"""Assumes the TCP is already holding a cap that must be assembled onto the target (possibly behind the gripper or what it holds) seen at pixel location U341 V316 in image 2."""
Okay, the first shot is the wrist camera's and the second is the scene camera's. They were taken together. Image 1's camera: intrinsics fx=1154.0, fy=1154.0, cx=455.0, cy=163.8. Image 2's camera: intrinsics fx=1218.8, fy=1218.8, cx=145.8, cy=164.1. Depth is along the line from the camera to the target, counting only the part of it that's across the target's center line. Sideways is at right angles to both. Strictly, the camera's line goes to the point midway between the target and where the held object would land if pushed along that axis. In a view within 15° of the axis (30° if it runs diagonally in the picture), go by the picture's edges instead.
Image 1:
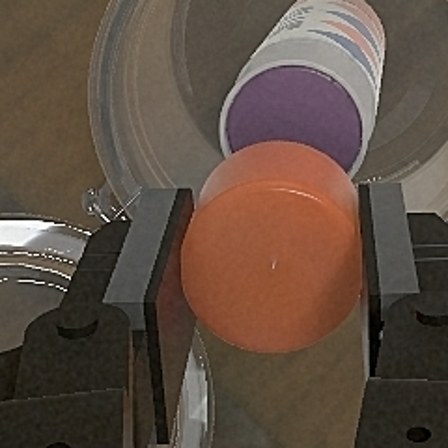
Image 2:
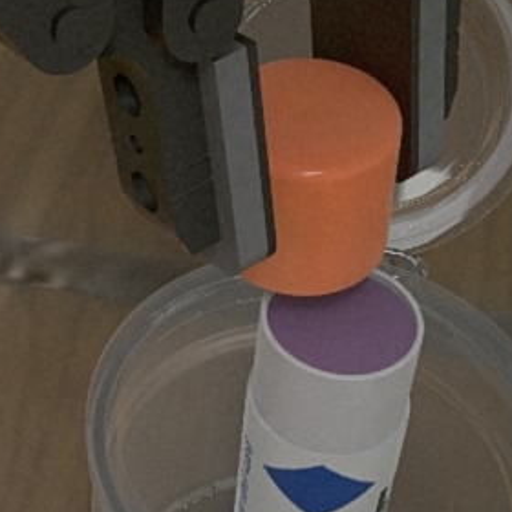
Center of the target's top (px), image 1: (293, 133)
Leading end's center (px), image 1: (279, 220)
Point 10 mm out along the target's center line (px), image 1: (287, 147)
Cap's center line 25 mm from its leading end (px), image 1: (272, 271)
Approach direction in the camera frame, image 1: [-0.04, -0.26, 0.97]
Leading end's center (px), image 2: (299, 230)
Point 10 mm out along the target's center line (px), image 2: (349, 270)
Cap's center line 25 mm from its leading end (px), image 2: (308, 110)
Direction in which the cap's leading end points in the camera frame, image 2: [0.03, 0.73, 0.68]
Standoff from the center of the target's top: 6.3 mm
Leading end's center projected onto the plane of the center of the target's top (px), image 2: (296, 259)
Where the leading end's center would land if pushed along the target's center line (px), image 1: (283, 209)
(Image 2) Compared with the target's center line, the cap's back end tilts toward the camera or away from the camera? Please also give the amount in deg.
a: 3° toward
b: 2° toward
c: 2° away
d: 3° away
a
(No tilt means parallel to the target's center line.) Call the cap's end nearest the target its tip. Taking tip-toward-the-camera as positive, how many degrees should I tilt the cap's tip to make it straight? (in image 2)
3 degrees
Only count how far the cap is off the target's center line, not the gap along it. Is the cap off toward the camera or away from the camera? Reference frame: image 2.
away from the camera
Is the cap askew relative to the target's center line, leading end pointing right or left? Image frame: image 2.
Right
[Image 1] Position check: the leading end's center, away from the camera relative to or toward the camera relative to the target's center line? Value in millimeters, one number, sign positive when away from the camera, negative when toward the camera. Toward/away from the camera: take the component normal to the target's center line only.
13.2
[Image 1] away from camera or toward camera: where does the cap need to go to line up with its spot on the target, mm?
toward camera, 13.2 mm
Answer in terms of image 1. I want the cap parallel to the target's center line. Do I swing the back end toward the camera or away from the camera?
Away
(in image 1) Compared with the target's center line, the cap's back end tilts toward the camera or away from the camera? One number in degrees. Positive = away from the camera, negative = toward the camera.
-2
